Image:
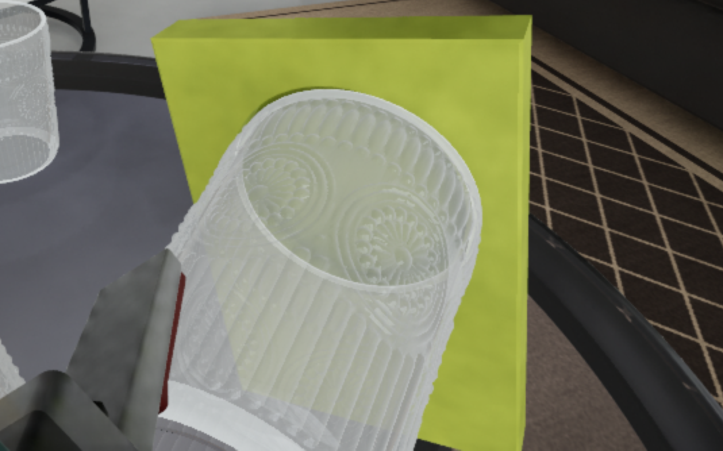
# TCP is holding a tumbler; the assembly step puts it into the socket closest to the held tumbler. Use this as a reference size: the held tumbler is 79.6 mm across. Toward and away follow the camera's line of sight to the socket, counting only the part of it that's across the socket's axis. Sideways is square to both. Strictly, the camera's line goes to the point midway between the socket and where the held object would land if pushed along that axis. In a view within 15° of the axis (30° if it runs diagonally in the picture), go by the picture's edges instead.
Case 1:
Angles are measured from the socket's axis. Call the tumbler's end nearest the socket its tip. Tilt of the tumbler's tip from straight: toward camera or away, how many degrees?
Toward, 3°
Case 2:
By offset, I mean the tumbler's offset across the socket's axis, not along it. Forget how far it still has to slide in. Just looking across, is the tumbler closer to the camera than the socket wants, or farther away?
closer
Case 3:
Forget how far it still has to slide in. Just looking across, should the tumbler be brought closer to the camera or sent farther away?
farther away
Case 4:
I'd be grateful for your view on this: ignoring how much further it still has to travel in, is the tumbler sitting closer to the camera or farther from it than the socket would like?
closer
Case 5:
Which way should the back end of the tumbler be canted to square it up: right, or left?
It should be canted left.
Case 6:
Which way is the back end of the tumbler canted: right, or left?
It's canted right.
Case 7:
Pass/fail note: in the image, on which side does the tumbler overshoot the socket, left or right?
Right
